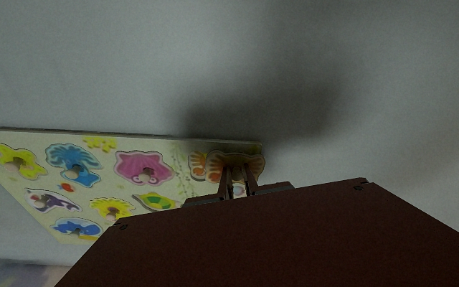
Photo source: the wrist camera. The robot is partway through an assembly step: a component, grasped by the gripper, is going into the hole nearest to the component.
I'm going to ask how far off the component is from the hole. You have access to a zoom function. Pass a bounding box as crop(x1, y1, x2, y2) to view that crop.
crop(120, 60, 300, 240)
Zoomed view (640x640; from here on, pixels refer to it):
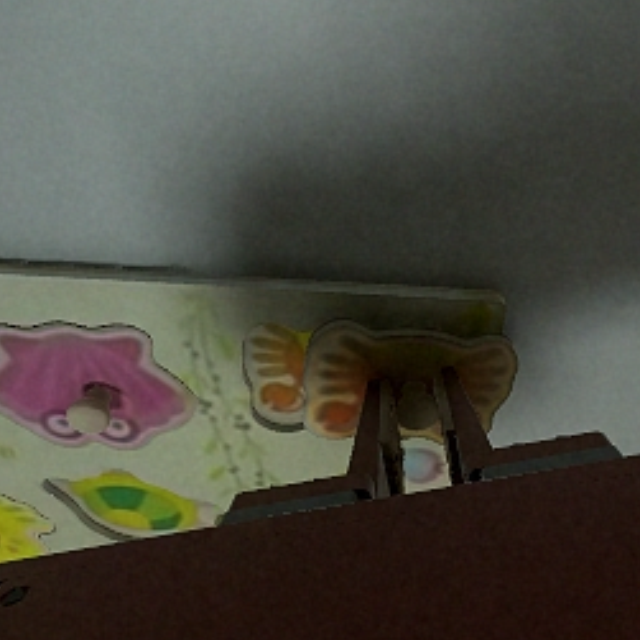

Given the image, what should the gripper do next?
Tilt the component's tail end 5.5° to the left, pivoting on its leading end. Roll it 5.6° anticlockwise, as seen from its tail end. Shift the component 18.6 mm to the left and 7.9 mm away from the viewer. Then guide it straight in.

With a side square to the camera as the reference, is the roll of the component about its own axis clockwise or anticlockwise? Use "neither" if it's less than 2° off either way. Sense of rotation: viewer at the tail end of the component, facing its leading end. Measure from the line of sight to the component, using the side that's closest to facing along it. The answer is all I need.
Clockwise

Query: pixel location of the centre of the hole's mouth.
(342, 386)

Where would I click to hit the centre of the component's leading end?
(406, 383)

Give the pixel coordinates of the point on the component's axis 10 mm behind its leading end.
(409, 409)

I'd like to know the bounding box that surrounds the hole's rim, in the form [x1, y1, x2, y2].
[241, 323, 444, 439]

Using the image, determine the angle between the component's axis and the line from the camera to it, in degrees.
45.6

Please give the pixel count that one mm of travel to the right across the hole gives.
3.3

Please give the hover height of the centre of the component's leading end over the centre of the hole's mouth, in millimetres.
5.5

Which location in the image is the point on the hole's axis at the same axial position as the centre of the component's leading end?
(341, 399)

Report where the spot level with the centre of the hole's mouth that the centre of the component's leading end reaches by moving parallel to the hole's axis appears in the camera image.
(406, 369)
